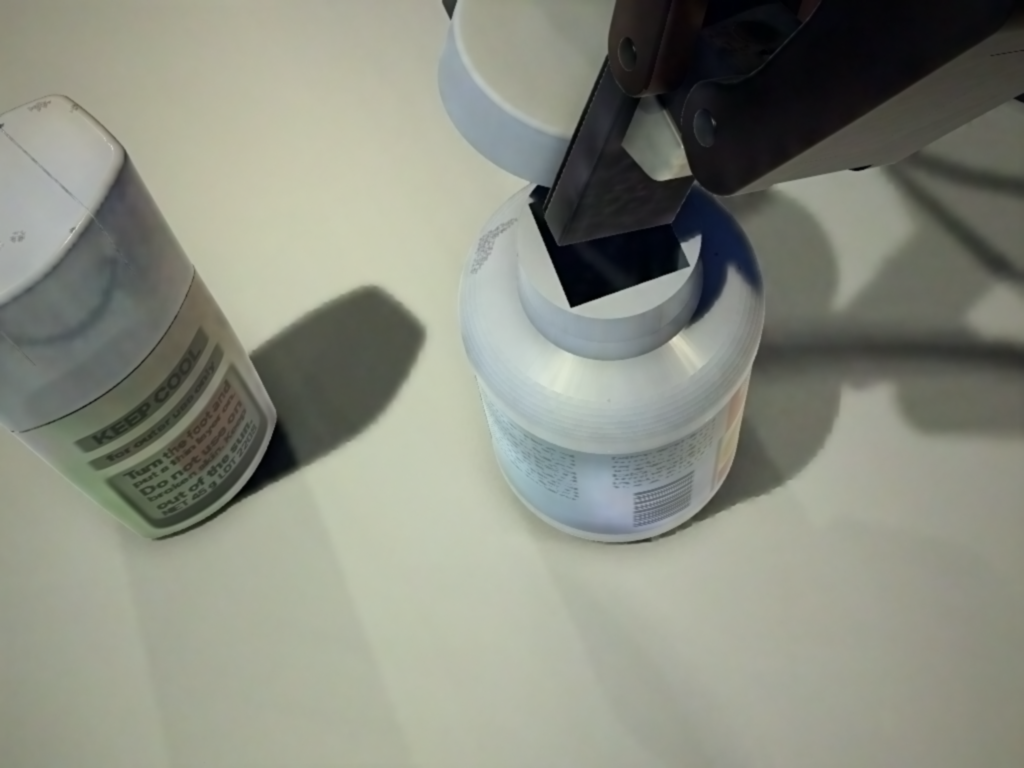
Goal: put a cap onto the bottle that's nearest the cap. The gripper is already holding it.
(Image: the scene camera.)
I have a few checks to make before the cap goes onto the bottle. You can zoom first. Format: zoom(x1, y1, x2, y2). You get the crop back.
zoom(360, 0, 880, 520)
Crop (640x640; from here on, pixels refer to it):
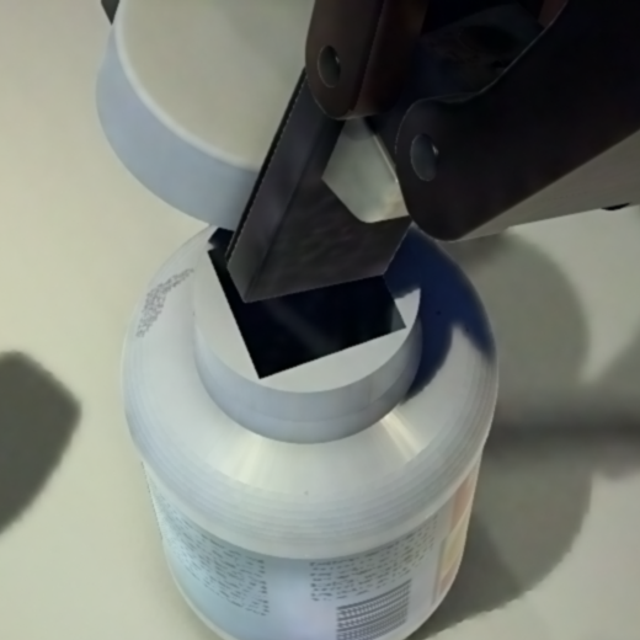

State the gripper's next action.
Swing the cap's top 19° left and 8° to the near side, pivoting on its leading end. Shift the cap 7 mm right and 18 mm to the near side. Then slide it straight on.

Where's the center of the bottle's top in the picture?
(305, 288)

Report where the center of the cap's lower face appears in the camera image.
(241, 115)

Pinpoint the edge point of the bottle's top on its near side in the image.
(312, 393)

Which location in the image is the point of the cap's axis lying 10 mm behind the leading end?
(262, 63)

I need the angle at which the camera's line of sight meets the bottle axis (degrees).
28°

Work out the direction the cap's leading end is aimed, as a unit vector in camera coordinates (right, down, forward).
[-0.25, 0.50, 0.83]

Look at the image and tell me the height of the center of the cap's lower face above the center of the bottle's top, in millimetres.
15 mm

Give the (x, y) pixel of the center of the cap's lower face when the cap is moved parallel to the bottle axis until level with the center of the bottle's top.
(246, 176)

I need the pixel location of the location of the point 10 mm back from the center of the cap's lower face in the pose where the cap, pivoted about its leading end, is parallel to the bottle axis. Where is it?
(237, 71)

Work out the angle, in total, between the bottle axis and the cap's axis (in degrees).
21°
